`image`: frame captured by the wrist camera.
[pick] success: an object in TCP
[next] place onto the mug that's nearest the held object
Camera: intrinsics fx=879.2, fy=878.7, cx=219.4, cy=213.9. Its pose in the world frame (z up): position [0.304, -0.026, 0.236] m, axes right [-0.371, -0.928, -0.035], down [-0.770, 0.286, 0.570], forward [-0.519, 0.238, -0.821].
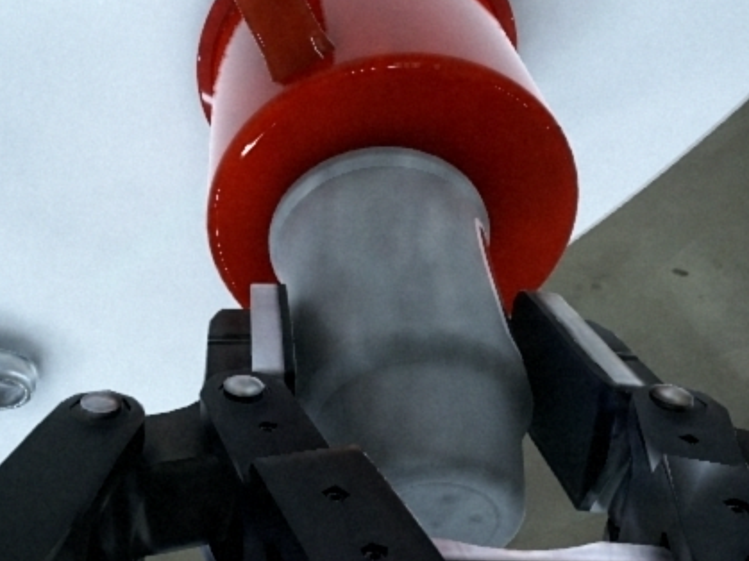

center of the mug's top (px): (388, 232)
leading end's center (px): (376, 234)
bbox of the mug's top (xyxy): [210, 66, 575, 362]
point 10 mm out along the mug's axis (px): (394, 261)
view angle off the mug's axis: 36.8°
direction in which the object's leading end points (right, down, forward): [0.03, -0.58, 0.81]
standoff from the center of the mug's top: 1 mm
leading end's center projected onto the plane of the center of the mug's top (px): (375, 231)
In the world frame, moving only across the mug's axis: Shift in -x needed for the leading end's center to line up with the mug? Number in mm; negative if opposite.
+1
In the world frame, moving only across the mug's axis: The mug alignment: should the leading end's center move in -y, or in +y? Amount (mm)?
-y, 2 mm
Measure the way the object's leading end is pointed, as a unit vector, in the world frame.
[0.01, 0.00, -1.00]
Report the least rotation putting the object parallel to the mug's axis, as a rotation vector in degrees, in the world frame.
[0, 1, 0]
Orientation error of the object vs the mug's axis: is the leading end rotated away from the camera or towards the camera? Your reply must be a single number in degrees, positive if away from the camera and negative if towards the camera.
-0.8
